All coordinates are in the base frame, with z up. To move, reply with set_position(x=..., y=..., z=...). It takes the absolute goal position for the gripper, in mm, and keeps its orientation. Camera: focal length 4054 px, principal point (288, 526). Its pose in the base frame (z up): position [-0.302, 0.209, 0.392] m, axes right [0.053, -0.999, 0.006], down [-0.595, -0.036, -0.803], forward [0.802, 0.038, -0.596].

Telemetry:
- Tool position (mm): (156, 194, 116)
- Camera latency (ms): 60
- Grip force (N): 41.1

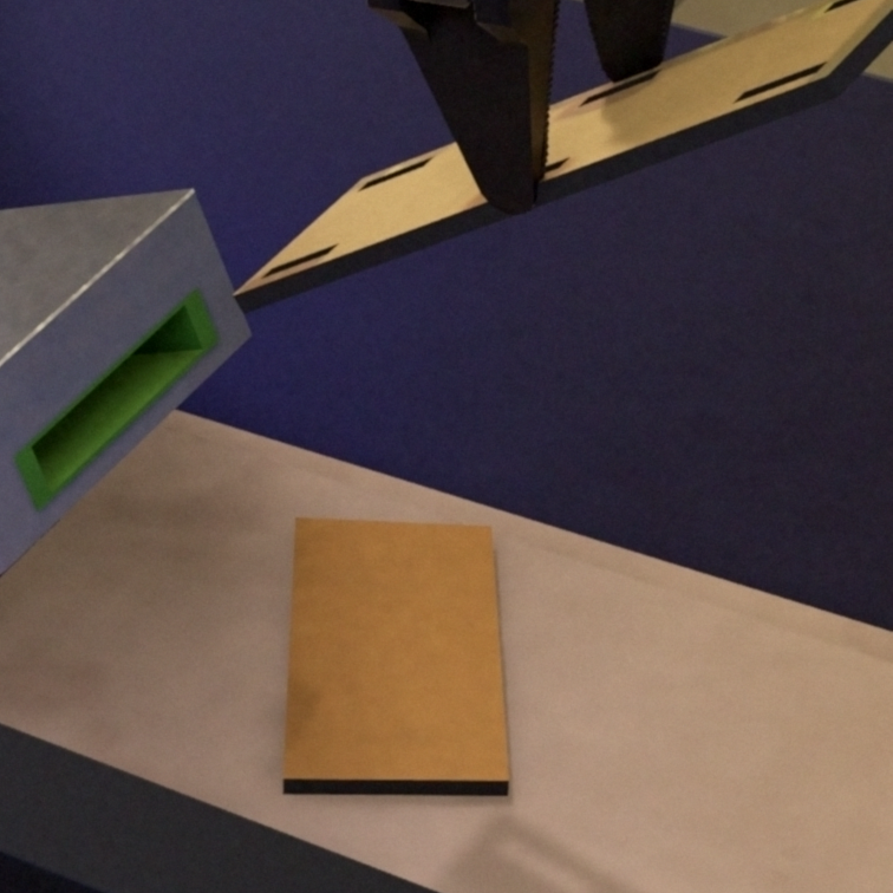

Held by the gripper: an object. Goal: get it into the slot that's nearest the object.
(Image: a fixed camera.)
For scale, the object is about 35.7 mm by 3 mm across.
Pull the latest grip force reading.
41.1 N
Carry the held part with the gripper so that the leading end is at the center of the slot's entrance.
set_position(x=146, y=219, z=96)
